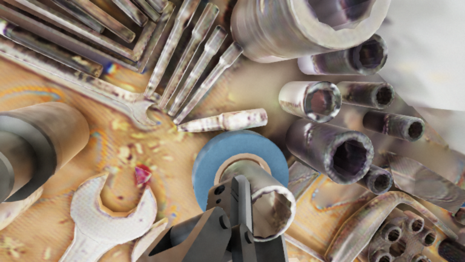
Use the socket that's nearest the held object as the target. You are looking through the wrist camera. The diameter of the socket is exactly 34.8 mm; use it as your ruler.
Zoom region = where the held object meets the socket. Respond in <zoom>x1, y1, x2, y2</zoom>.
<zoom>180, 150, 290, 260</zoom>
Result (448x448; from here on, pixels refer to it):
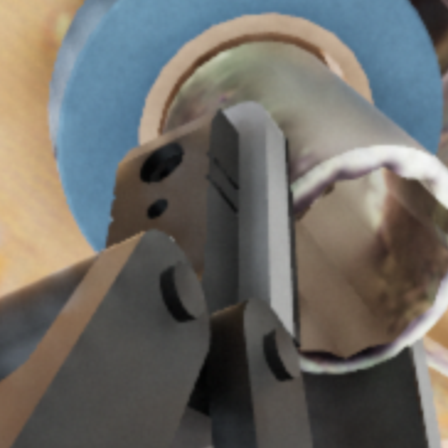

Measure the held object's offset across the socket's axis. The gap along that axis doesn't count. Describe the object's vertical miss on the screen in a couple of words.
Too far up

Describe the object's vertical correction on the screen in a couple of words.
Move it down

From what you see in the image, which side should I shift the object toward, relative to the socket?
The right

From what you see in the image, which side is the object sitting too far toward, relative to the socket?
The left

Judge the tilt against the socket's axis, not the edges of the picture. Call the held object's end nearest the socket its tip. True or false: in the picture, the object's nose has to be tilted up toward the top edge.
False

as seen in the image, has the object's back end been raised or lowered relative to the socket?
it's been lowered.

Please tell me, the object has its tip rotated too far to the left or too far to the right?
Too far to the left.

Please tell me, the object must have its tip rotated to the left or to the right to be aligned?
To the right.
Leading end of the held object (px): (254, 131)
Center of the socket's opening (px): (259, 131)
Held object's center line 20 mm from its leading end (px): (302, 190)
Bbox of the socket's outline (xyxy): [158, 32, 356, 227]
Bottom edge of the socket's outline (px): (258, 227)
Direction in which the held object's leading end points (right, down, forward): [-0.33, -0.27, 0.91]
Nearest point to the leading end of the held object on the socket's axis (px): (266, 140)
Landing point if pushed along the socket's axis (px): (247, 123)
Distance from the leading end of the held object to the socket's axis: 2.6 mm
